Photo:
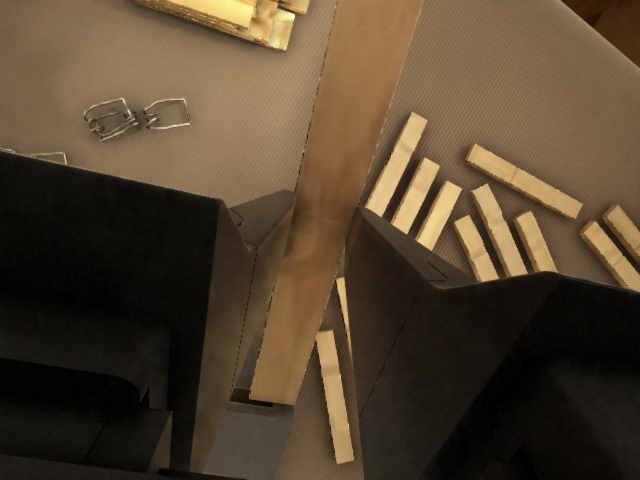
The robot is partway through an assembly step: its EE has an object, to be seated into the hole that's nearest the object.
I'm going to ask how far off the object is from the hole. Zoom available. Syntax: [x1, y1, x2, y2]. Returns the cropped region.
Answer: [160, 240, 370, 450]
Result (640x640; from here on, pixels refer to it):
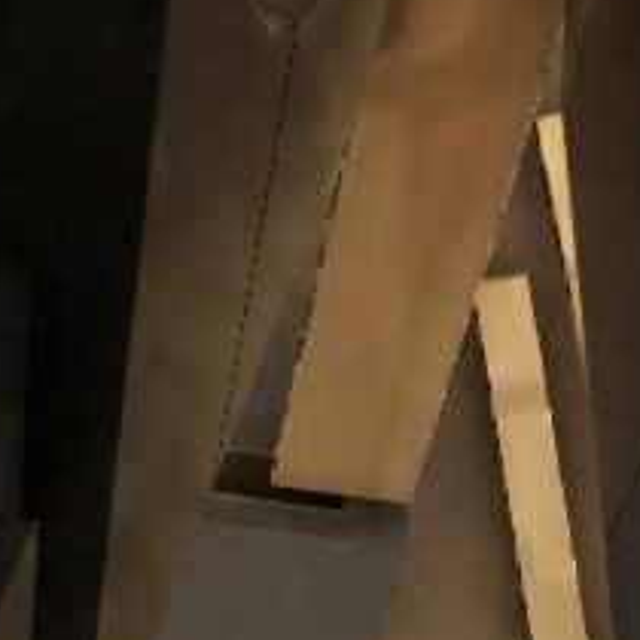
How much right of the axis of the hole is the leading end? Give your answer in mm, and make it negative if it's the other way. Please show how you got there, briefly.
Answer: Leading end at (341, 486), hole at (269, 477)
Gap along the axis ≈ 3.1 mm
Pushed straight in, it lands at (337, 500)
Its miss has a component of 72.1 px right
Scale that way ≈ 7.3 px/mm
Offset = 72.1 / 7.3 = 9.9 mm
So: +9.9
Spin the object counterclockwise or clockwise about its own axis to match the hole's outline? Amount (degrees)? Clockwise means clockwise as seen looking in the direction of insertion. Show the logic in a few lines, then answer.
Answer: Across its leading end, its midline runs from (271, 476) to (410, 496)
Matched to the hole, that would run from (271, 476) to (410, 496)
So it's rolled about 0°
So: 0°
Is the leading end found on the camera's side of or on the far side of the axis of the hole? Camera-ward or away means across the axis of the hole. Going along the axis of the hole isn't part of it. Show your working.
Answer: Leading end at (341, 486), hole at (269, 477)
Gap along the axis ≈ 3.1 mm
Pushed straight in, it lands at (337, 500)
Its miss has a component of 6.7 px towards the camera
Scale that way ≈ 6.58 px/mm
Offset = 6.7 / 6.58 = 1.0 mm
So: camera's side
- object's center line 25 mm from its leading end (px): (376, 357)
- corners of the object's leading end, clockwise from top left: (273, 468), (410, 487), (409, 504), (270, 484)
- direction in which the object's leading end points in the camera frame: [-0.24, 0.85, 0.46]
